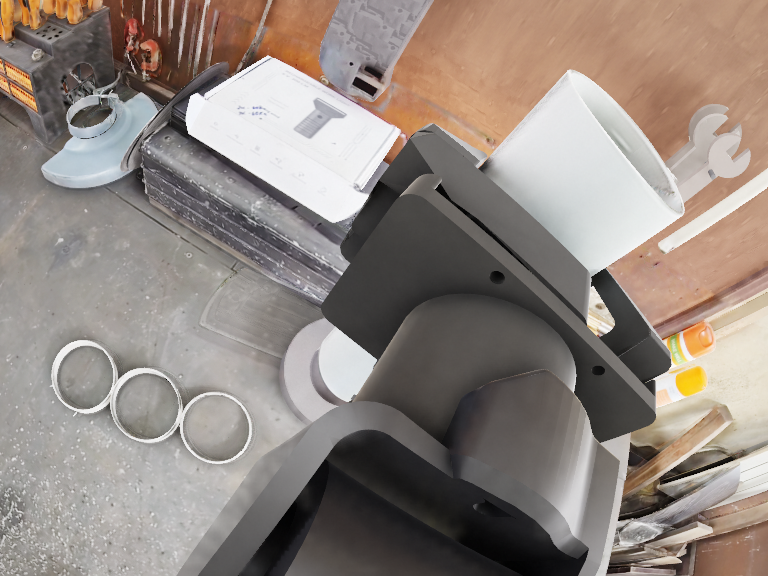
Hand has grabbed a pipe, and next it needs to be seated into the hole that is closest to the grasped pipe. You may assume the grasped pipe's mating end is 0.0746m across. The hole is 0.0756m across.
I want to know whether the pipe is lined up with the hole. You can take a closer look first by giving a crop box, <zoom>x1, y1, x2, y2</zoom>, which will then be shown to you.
<zoom>280, 310, 460, 490</zoom>
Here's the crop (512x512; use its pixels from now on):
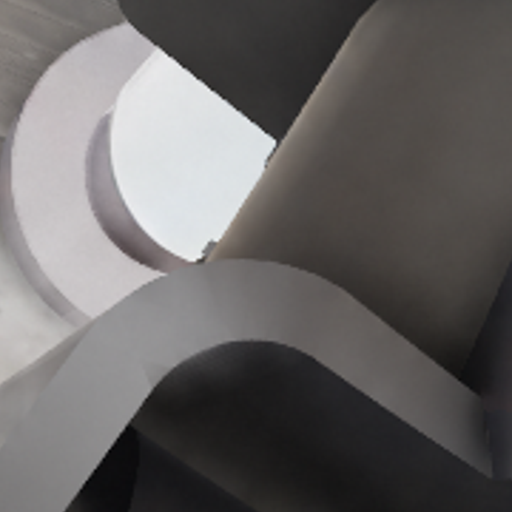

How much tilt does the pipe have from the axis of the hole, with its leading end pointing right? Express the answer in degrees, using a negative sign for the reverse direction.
-1.2

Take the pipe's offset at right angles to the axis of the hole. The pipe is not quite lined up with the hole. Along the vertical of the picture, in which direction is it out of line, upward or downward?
Downward

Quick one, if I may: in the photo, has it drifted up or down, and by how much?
Down, 8.0 mm

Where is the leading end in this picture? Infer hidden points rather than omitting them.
[212, 155]

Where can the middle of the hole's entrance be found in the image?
[179, 178]

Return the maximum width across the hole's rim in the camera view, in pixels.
196

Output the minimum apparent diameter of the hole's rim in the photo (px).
178

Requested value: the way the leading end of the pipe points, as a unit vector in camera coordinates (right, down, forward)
[-0.43, 0.45, 0.79]

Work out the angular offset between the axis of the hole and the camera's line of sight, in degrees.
23.1

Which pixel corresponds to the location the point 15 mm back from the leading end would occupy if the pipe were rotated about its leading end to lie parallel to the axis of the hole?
[228, 144]

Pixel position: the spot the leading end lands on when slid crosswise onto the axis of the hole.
[237, 136]
